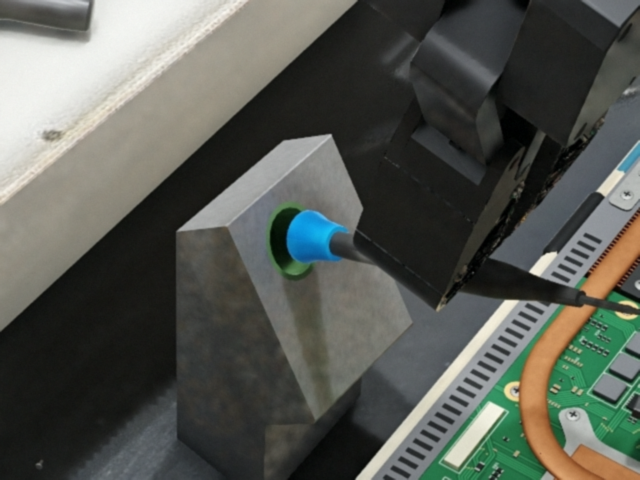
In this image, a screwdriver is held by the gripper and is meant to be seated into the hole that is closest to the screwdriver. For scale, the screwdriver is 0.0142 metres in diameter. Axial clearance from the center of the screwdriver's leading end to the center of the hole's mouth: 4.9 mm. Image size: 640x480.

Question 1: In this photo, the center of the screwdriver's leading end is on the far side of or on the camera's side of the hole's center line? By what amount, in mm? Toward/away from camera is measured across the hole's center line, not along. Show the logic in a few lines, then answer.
Leading end at (302, 235), hole at (292, 241)
Gap along the axis ≈ 4.9 mm
Pushed straight in, it lands at (289, 237)
Its miss has a component of 2.7 px towards the camera
Scale that way ≈ 2.45 px/mm
Offset = 2.7 / 2.45 = 1.1 mm
Answer: 1.1 mm to the camera's side

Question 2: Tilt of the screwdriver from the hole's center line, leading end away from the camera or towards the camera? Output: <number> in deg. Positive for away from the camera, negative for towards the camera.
4

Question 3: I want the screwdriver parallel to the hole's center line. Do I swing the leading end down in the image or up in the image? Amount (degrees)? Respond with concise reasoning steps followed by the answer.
Leading end at (302, 235)
50 mm back along its center line: (438, 266)
If it were straight, that would be at (445, 220)
The difference has a component of 44.8 px down in the image
At about 3.86 px/mm, that's 44.8 / 3.86 = 11.6 mm
Its back end leans asin(11.6 / 50) = 13° that way, so its leading end points up in the image
Answer: 13° down
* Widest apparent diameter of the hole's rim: 67 px
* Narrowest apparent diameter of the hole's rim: 45 px
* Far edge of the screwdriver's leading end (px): (321, 234)
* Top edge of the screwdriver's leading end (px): (304, 209)
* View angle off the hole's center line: 48°
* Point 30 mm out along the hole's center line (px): (376, 232)
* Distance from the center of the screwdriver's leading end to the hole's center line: 1.6 mm
